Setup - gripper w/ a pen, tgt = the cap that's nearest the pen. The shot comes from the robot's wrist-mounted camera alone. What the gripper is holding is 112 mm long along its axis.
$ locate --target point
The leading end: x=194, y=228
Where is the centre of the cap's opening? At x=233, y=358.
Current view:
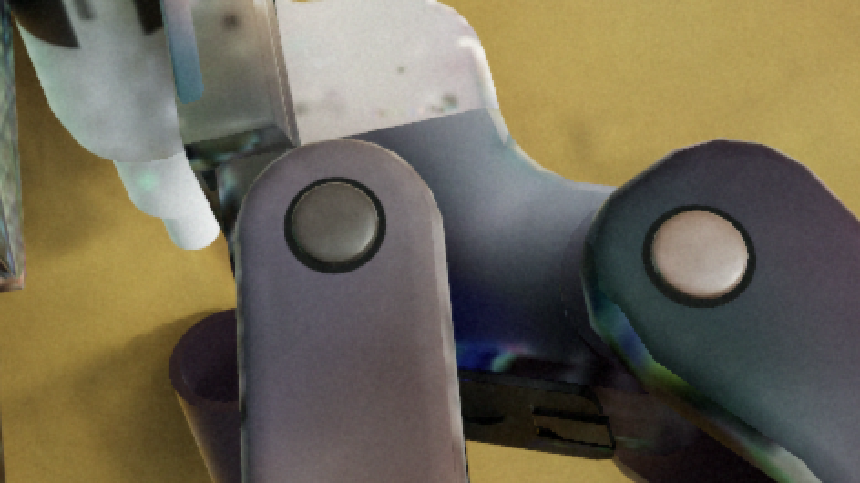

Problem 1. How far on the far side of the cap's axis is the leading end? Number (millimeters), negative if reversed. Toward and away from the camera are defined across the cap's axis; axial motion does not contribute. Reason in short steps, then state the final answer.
Leading end at x=194, y=228, cap at x=233, y=358
Gap along the axis ≈ 23.1 mm
Pushed straight in, it lands at x=244, y=381
Its miss has a component of 25.8 px to the near side
Scale that way ≈ 7.1 px/mm
Offset = 25.8 / 7.1 = 3.6 mm
Final answer: -3.6
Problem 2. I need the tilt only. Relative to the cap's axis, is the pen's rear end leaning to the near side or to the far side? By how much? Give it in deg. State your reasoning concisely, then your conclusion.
Leading end at x=194, y=228
20 mm back along its center line: x=150, y=95
If it were straight, that would be at x=144, y=73
The difference has a component of 21.0 px to the near side
At about 6.84 px/mm, that's 21.0 / 6.84 = 3.1 mm
Its rear end leans asin(3.1 / 20) = 9° that way, so its leading end points to the far side
Final answer: near side, 9°
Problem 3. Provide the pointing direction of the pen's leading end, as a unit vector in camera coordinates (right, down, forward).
[0.20, 0.67, 0.72]
